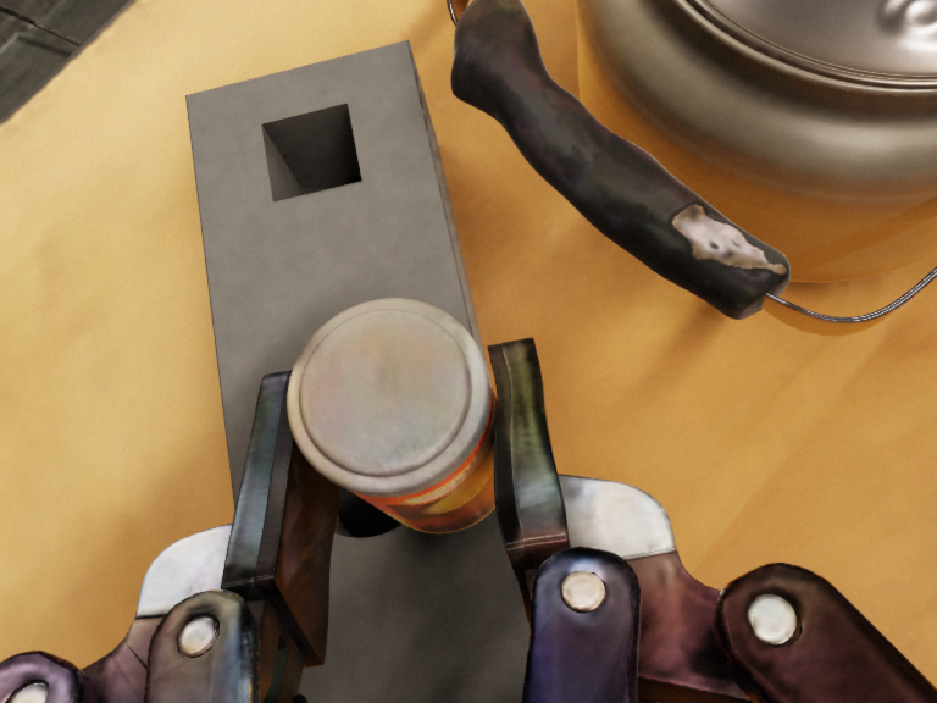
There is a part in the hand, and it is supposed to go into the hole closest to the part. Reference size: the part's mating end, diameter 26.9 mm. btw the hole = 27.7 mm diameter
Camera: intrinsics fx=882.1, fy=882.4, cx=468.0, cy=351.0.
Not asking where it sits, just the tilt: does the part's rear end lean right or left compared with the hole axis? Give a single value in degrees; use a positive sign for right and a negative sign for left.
-1
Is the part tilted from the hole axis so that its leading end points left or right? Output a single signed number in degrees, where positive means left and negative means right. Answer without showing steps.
-1
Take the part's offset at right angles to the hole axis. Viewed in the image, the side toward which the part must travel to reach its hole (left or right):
Left
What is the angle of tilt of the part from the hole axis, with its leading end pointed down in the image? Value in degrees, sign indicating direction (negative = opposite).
1
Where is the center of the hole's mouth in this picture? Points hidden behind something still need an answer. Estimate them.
(363, 464)
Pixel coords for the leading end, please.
(441, 461)
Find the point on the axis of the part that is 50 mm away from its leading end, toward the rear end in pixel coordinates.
(384, 389)
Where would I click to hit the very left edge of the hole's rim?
(291, 465)
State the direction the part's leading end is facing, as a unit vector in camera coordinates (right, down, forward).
[0.12, 0.31, 0.94]
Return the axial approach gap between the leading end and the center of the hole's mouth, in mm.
3 mm
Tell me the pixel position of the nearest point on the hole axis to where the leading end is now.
(360, 461)
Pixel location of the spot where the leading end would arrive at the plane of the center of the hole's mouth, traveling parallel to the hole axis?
(443, 463)
